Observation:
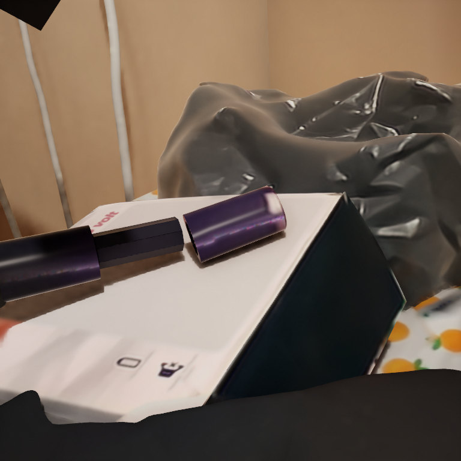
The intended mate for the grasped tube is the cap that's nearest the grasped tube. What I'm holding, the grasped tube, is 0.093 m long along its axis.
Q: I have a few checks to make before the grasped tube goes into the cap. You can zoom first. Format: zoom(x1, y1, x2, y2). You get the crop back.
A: zoom(60, 130, 230, 300)
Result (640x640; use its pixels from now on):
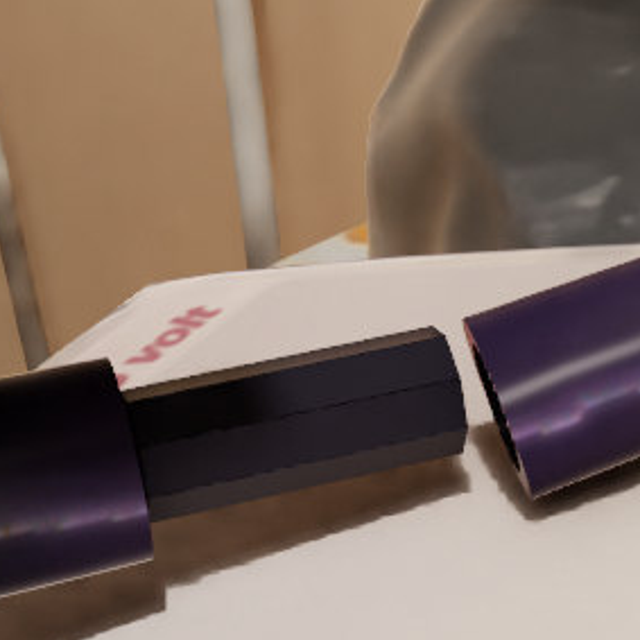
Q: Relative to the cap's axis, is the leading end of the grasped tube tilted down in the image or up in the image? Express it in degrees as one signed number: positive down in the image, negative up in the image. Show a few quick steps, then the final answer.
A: Leading end at (447, 389)
30 mm back along its center line: (164, 449)
If it were straight, that would be at (174, 488)
The difference has a component of 38.5 px up in the image
At about 9.77 px/mm, that's 38.5 / 9.77 = 3.9 mm
Its rear end leans asin(3.9 / 30) = 7° that way, so its leading end points down in the image
Final answer: 7
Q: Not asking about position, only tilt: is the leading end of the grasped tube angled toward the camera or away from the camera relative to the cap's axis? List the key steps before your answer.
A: If it were straight, the grasped tube would be seen about 86° from end-on
It's seen about 77° from end-on
Its rear end leans 86 - 77 = 9° toward the camera, so its leading end points away from the camera
Final answer: away
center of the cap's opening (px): (497, 408)
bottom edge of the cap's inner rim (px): (521, 474)
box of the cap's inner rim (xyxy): [472, 342, 521, 473]
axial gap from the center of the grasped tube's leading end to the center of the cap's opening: 3.9 mm
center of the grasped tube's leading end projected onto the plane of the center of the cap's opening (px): (482, 376)
